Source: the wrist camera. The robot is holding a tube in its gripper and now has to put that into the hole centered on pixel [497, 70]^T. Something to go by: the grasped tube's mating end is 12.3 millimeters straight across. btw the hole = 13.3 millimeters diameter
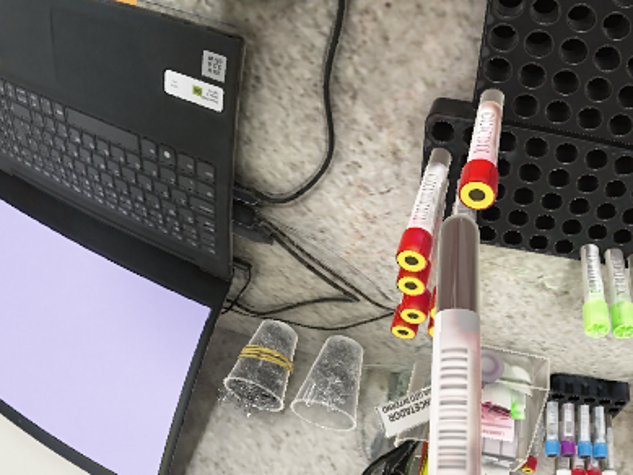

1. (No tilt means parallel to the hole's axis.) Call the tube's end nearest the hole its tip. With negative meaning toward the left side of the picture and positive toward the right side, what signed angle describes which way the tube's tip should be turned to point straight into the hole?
+7.1°
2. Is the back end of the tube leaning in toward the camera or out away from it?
away
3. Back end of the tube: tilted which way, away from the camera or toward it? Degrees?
Away from the camera, 9.7°
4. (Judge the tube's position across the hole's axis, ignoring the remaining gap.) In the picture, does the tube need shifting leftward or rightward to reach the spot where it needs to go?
It needs shifting rightward.
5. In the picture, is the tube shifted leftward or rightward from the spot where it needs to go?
It's shifted leftward.
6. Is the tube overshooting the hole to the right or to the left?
left
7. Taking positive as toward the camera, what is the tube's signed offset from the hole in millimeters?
-5.1 mm
